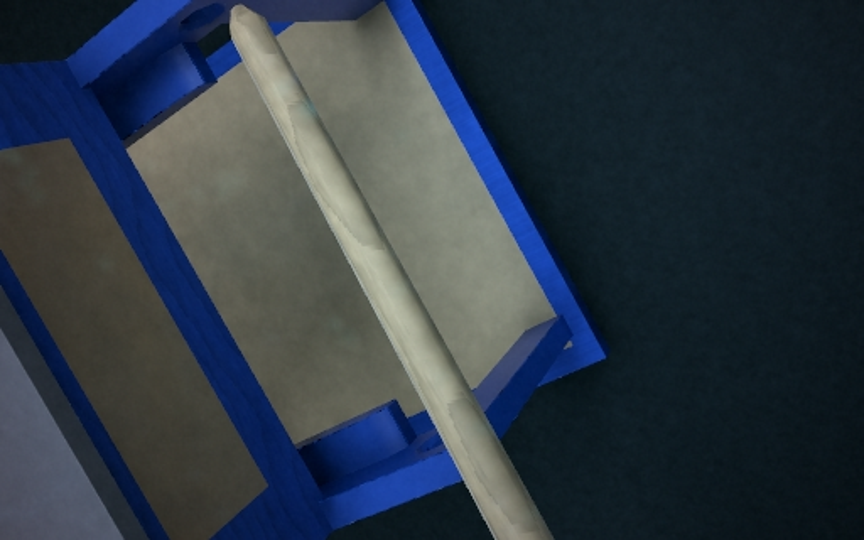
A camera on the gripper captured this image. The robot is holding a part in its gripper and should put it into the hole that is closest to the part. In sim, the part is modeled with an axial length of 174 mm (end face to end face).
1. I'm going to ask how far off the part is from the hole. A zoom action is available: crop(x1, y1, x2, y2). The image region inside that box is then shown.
crop(130, 0, 320, 190)
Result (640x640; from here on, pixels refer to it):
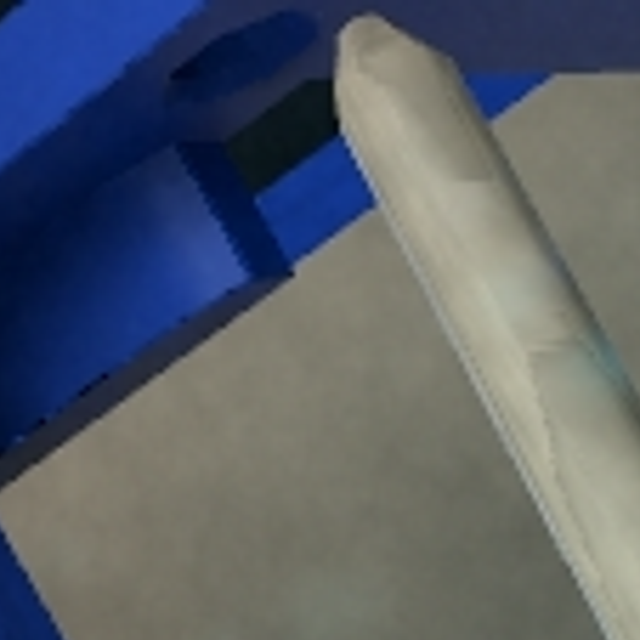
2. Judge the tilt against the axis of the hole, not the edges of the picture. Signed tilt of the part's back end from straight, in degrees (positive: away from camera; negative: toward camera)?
-27°
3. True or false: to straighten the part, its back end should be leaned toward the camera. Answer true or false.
false
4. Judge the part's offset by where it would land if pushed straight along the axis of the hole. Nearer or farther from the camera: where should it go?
farther
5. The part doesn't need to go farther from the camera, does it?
Yes, it does.
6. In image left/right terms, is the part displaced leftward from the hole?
No
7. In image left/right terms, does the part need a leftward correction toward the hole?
Yes
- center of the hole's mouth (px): (241, 56)
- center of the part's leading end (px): (362, 33)
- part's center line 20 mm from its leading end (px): (479, 248)
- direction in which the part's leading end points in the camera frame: [-0.45, -0.80, 0.40]
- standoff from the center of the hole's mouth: 5.1 mm
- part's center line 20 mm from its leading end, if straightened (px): (514, 301)
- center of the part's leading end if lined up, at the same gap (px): (279, 122)
